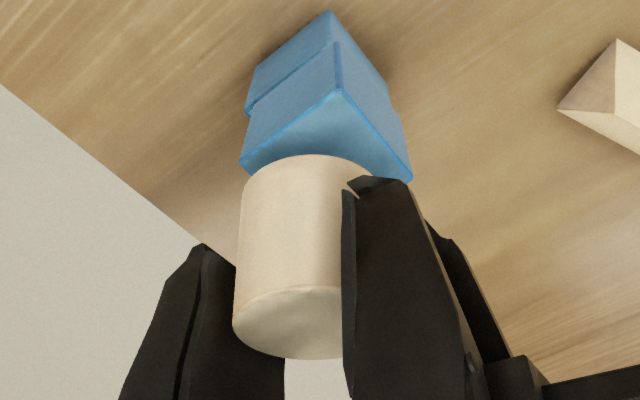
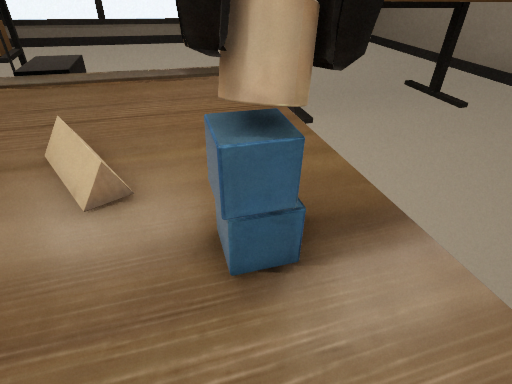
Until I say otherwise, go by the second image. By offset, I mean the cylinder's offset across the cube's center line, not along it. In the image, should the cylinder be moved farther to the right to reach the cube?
No
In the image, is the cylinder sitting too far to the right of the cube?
Yes
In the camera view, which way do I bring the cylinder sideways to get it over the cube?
To the left
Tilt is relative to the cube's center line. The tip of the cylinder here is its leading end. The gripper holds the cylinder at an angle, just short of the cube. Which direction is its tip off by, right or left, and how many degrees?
Left, 3 degrees
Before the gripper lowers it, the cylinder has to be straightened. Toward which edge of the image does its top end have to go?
Left
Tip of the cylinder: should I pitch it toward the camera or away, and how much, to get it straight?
Away, 14°
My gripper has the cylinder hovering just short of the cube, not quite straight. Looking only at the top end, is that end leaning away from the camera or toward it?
Away from the camera.
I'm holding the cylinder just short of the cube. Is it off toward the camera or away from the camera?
It's off away from the camera.
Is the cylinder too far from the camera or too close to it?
Too far from the camera, by 1.1 mm.
